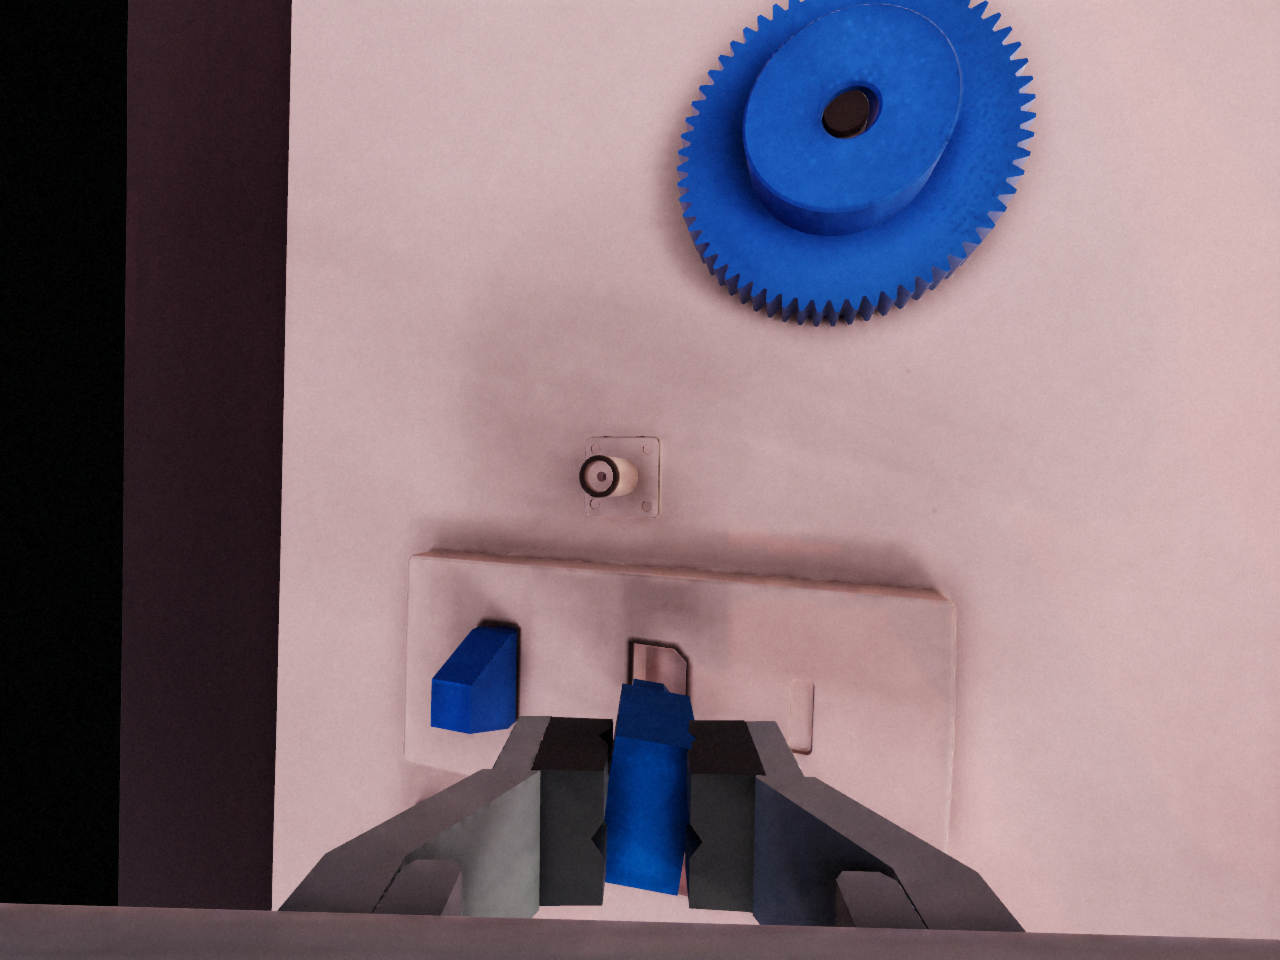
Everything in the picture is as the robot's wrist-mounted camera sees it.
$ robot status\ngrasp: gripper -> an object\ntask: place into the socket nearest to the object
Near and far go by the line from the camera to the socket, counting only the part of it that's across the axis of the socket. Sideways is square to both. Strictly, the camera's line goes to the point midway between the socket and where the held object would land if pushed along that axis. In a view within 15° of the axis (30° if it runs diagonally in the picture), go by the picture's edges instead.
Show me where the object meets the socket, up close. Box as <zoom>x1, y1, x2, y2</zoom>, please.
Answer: <zoom>540, 590, 810, 860</zoom>
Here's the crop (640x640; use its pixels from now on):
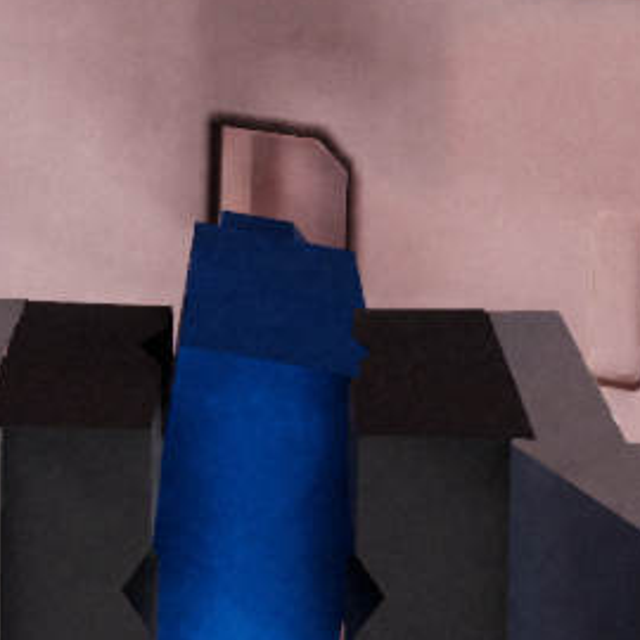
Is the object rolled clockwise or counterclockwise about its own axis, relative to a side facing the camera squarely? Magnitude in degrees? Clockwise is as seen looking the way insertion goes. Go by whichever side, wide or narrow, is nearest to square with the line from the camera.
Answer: 8.7° clockwise
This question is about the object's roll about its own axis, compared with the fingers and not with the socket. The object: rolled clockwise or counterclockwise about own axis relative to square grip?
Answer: clockwise
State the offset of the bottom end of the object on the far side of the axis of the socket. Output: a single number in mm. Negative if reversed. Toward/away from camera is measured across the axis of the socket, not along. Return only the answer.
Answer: 1
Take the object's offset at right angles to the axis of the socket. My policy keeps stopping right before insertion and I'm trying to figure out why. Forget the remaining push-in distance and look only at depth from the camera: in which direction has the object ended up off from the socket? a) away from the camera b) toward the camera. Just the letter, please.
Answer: a
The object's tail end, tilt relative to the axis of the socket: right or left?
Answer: right
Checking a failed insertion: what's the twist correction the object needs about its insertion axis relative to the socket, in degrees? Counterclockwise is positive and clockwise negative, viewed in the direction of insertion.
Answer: 8.3°
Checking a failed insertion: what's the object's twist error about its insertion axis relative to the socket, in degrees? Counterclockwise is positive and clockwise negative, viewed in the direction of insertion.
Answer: -8.3°
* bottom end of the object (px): (253, 319)
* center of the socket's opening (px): (279, 248)
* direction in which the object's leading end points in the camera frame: [0.02, -0.03, 1.00]
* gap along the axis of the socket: 10 mm
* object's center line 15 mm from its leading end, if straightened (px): (195, 420)
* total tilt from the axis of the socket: 14.8°
